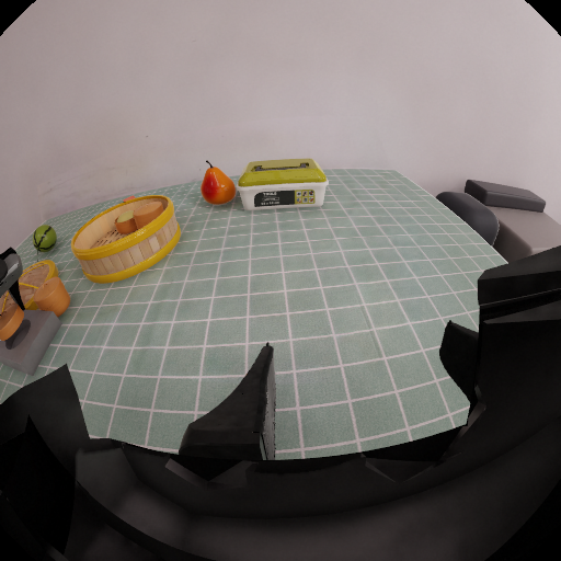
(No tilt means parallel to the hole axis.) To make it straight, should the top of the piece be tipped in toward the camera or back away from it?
It should be tipped 3 degrees in toward the camera.
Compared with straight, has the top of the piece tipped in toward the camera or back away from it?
It has tipped 3 degrees back away from the camera.
